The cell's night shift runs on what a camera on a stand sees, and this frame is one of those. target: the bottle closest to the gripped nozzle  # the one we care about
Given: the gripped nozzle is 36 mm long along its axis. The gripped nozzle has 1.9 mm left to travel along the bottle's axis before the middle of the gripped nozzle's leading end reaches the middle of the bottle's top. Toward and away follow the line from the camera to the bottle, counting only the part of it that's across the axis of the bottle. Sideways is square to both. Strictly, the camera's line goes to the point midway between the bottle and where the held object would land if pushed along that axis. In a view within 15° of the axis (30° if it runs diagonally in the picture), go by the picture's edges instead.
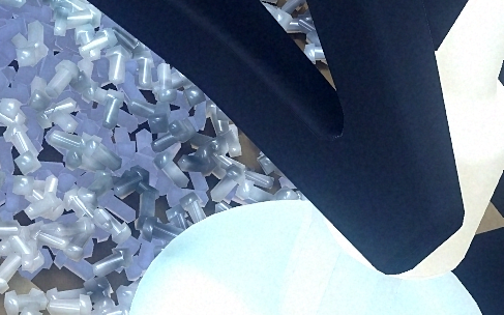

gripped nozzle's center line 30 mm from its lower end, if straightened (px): (465, 41)

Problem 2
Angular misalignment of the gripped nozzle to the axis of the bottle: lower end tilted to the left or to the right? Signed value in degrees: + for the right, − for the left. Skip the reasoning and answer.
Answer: -4

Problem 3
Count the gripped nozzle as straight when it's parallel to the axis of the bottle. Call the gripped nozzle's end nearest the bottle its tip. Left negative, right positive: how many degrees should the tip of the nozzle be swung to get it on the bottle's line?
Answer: 4°
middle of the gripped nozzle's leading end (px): (395, 221)
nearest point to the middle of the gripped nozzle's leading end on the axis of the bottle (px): (369, 205)
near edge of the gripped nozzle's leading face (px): (377, 271)

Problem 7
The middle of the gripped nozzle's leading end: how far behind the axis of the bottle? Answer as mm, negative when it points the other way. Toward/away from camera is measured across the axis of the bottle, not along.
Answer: -1

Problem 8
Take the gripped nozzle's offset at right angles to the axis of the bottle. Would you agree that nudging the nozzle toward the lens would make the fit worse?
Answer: Yes
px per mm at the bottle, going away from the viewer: 6.6
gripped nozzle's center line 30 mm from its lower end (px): (490, 34)
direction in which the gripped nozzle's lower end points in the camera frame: [-0.22, 0.64, 0.74]

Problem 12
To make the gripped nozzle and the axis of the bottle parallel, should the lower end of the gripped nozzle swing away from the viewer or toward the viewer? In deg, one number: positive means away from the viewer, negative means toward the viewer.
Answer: 4

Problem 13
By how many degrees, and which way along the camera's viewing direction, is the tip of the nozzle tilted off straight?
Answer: 4° toward the camera
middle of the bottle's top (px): (365, 215)
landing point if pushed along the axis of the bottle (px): (391, 231)
